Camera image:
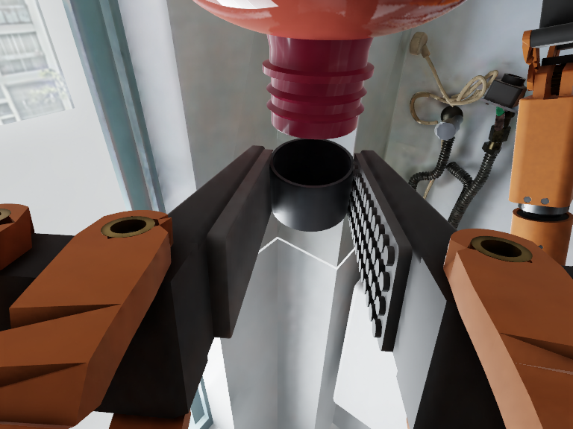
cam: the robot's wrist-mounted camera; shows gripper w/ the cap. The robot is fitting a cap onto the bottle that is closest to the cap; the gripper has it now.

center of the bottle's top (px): (314, 124)
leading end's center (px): (311, 160)
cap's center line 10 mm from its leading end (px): (310, 185)
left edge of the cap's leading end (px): (268, 158)
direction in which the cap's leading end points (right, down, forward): [0.00, -0.71, -0.71]
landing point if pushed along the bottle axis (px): (314, 115)
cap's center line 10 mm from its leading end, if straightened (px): (309, 189)
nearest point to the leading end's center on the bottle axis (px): (310, 171)
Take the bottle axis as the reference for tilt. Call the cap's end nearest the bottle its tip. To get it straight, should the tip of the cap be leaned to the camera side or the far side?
Lean it 10° to the far side.
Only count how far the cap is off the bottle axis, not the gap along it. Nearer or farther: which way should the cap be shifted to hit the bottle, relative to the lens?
Nearer
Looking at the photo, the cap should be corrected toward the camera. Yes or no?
Yes
